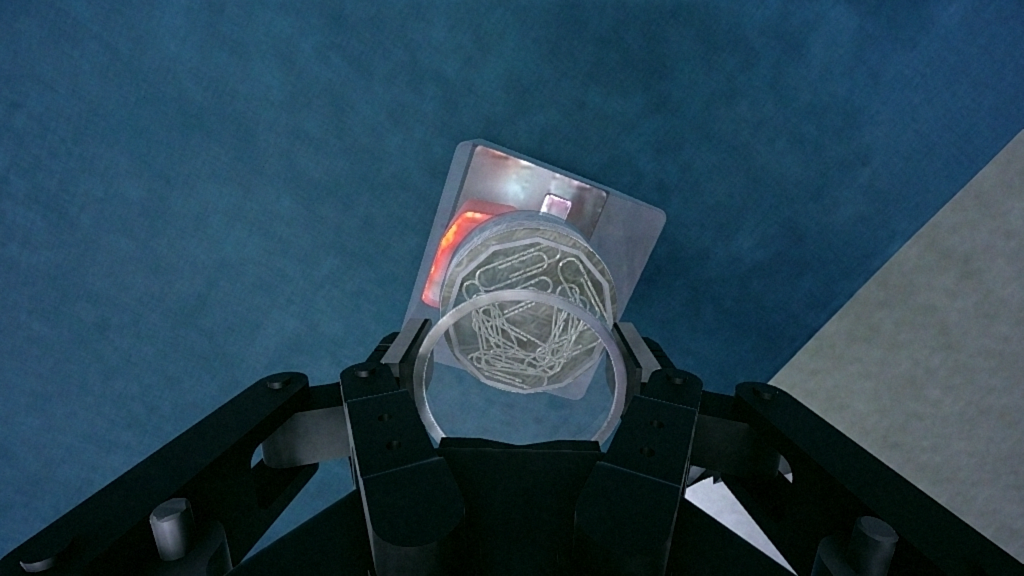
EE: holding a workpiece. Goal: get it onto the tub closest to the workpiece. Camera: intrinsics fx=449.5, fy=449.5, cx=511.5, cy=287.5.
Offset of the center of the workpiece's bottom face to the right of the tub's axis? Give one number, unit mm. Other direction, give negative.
-5.7
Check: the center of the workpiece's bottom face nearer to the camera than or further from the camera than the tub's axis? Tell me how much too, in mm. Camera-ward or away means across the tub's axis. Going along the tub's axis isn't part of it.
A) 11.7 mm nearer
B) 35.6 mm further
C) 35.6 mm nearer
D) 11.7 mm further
D
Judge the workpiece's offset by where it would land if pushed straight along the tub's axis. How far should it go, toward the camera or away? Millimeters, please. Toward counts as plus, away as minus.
+11.7 mm
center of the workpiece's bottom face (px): (519, 370)
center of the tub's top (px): (530, 320)
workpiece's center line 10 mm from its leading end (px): (519, 387)
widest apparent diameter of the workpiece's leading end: 197 px
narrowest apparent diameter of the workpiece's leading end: 174 px
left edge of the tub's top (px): (446, 333)
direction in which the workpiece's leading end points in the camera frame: [0.02, -0.33, 0.95]
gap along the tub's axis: 10.2 mm
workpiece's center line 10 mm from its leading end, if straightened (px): (521, 387)
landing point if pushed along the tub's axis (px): (518, 355)
